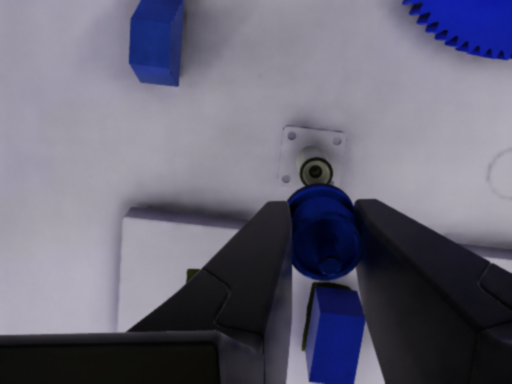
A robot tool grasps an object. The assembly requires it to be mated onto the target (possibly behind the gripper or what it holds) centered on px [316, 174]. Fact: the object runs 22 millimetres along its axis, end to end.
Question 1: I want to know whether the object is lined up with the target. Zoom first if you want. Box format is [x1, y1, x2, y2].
[220, 120, 380, 280]
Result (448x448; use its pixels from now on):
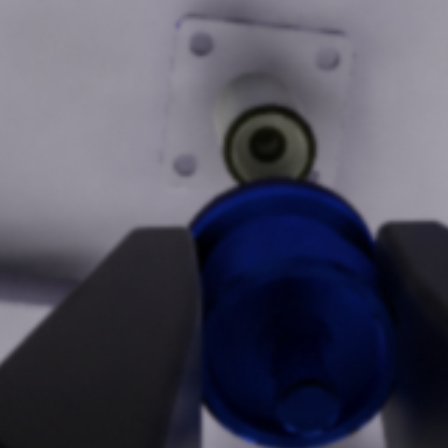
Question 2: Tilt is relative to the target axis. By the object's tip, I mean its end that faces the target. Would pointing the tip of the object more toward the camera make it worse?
Yes
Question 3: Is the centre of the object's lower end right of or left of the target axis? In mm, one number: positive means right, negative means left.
-2.4
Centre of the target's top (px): (269, 151)
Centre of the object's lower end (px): (274, 268)
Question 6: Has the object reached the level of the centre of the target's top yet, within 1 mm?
No
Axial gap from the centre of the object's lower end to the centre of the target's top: 30.4 mm
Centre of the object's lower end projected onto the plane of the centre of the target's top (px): (244, 158)
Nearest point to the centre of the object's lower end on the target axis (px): (306, 259)
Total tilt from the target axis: 3°
